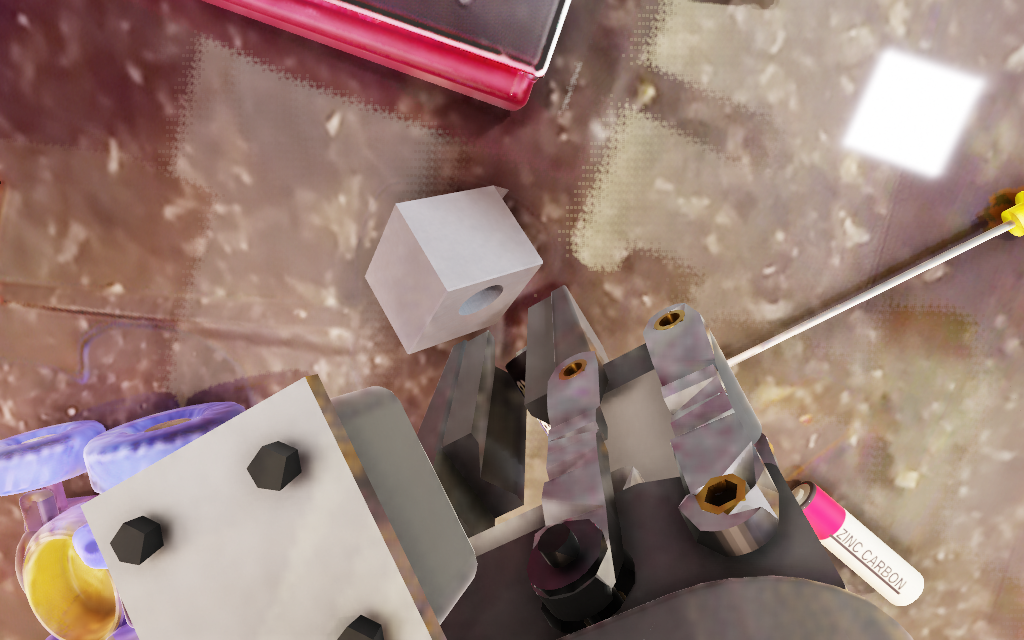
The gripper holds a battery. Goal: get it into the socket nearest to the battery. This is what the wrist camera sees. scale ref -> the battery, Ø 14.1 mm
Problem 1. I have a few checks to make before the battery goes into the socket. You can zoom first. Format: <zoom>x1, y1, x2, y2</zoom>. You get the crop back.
<zoom>430, 280, 550, 400</zoom>
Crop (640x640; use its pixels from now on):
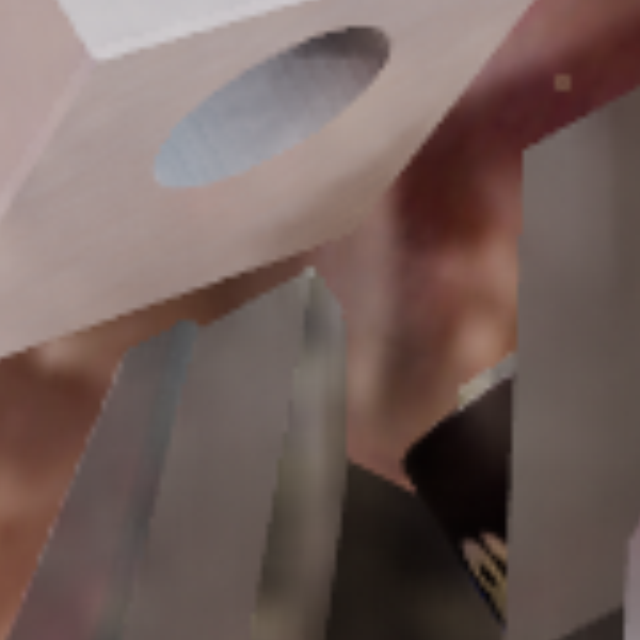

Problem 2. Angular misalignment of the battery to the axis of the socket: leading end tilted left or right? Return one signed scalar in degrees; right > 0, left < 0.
-1

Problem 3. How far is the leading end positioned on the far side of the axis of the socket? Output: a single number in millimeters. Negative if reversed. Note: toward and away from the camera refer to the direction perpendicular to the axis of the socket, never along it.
+3.7

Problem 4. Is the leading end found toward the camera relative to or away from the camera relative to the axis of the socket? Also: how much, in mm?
away, 3.7 mm

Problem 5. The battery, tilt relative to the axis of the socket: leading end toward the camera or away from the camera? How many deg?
toward, 7°

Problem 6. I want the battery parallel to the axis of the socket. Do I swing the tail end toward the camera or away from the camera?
toward
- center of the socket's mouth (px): (273, 108)
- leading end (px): (493, 370)
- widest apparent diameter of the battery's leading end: 250 px
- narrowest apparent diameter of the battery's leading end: 26 px
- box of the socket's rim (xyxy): [153, 26, 390, 187]
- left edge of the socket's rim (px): (155, 180)
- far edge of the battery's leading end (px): (499, 381)
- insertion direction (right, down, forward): [-0.51, -0.82, 0.28]
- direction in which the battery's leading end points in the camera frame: [-0.53, -0.83, 0.15]
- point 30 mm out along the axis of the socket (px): (557, 576)
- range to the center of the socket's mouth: 18.6 cm
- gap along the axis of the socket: 18.0 mm
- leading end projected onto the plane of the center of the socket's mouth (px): (327, 100)
